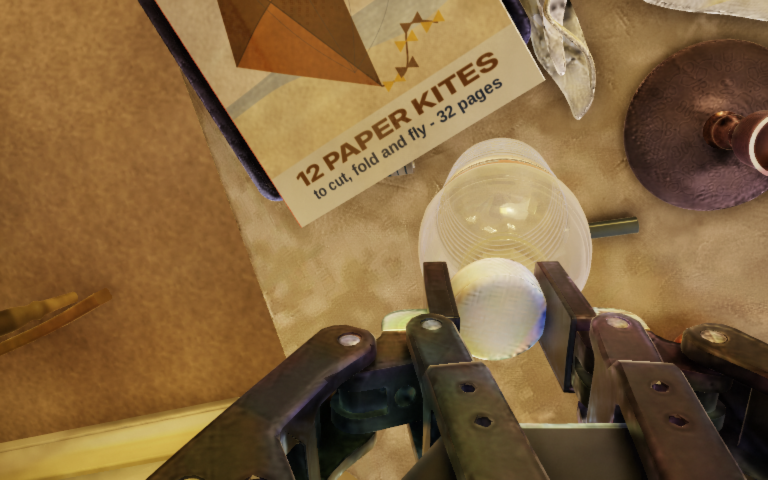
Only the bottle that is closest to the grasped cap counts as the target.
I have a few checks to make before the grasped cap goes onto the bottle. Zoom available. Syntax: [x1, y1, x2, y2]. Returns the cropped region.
[440, 230, 600, 390]
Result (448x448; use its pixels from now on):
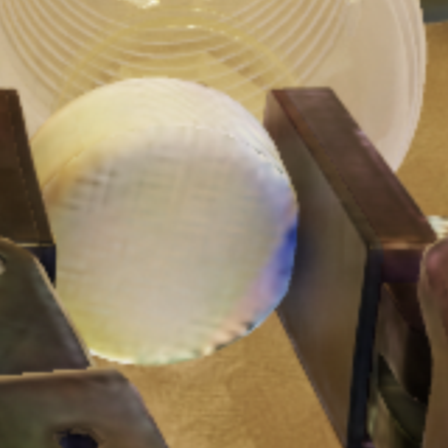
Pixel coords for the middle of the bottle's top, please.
[180, 172]
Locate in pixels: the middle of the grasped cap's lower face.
[144, 199]
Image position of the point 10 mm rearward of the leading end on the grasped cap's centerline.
[161, 250]
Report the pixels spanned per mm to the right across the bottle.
9.3
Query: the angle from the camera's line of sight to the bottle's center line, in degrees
20°
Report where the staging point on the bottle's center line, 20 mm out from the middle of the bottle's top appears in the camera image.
[184, 243]
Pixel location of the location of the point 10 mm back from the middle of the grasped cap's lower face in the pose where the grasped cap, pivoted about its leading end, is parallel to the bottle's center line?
[144, 235]
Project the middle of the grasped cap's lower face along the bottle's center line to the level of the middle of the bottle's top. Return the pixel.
[145, 178]
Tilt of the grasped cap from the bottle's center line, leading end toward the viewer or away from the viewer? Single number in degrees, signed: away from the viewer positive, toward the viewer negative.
-10
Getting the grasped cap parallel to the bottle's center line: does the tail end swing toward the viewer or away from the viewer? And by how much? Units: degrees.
Toward, 10°
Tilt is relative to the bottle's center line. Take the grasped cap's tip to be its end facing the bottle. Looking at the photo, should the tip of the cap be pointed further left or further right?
It should be pointed further right.
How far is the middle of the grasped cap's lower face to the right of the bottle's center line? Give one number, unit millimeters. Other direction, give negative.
-3.8
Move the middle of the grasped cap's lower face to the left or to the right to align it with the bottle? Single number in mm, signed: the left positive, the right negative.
-3.8
